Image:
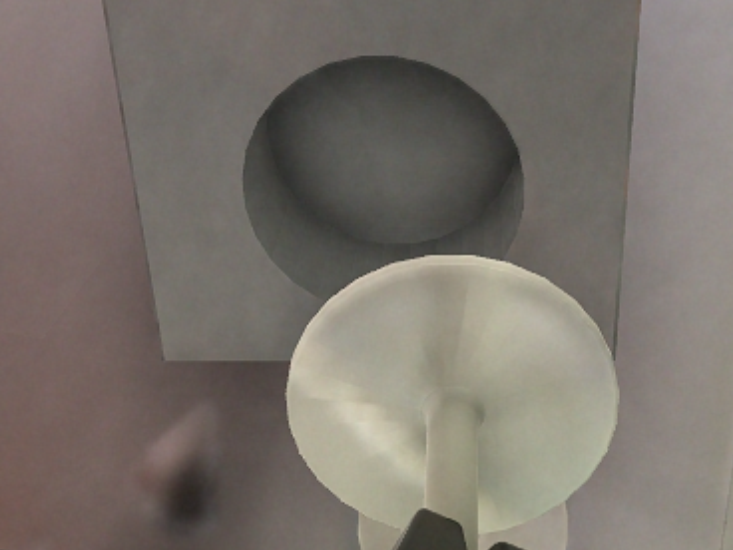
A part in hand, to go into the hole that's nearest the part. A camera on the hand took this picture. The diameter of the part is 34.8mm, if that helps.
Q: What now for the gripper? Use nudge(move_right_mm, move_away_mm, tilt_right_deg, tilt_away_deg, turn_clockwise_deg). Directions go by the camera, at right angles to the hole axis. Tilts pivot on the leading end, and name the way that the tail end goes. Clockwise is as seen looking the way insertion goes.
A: nudge(-10.0, -7.3, 0, 0, 0)
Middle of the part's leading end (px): (453, 398)
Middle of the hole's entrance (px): (384, 193)
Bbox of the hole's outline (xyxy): [241, 56, 524, 314]
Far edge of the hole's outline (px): (375, 314)
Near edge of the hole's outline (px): (393, 55)
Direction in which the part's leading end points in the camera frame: [-0.01, -0.54, 0.84]
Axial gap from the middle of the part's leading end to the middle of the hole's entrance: 33.9 mm
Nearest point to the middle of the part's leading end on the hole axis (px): (363, 332)
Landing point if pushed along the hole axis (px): (457, 252)
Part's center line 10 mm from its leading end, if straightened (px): (451, 455)
